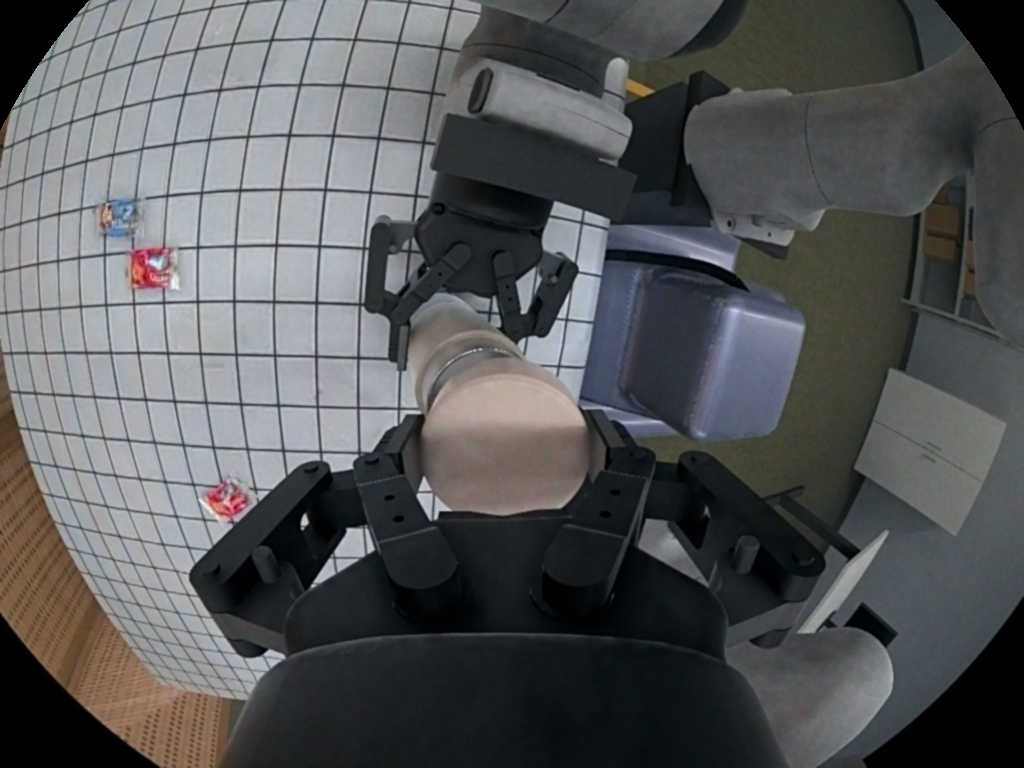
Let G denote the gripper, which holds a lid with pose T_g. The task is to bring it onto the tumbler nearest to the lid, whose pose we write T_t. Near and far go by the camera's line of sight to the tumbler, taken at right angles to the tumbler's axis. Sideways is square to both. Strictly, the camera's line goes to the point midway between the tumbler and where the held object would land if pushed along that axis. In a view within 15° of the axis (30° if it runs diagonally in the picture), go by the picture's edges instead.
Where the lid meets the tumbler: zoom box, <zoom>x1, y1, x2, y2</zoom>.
<zoom>350, 290, 610, 550</zoom>
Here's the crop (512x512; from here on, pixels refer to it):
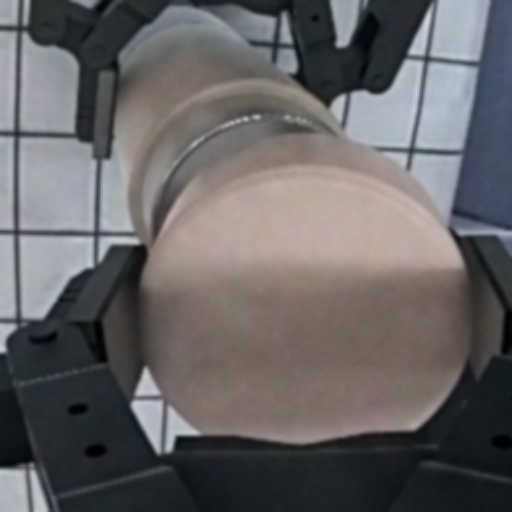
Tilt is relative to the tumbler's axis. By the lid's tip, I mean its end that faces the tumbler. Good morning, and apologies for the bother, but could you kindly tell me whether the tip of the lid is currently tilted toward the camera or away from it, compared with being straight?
Away
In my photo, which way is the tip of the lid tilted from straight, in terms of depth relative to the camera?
Away from the camera
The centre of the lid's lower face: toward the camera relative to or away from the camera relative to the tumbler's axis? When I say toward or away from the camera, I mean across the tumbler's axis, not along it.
Away
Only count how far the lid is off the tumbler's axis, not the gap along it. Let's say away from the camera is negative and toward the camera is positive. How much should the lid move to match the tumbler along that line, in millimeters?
+1.0 mm
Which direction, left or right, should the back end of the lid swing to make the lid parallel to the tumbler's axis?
Right
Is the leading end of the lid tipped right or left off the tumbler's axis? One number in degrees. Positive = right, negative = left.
13
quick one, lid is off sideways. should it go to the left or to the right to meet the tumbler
to the left
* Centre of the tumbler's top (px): (264, 224)
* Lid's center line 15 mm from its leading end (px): (305, 309)
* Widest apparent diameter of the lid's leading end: 295 px
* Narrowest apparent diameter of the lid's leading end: 268 px
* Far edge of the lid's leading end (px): (368, 389)
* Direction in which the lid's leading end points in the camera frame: [-0.02, -0.30, 0.95]
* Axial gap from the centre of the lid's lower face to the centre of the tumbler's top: 29.2 mm
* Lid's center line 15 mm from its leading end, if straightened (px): (326, 312)
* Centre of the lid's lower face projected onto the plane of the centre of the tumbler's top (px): (271, 224)
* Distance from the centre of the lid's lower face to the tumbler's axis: 1.7 mm
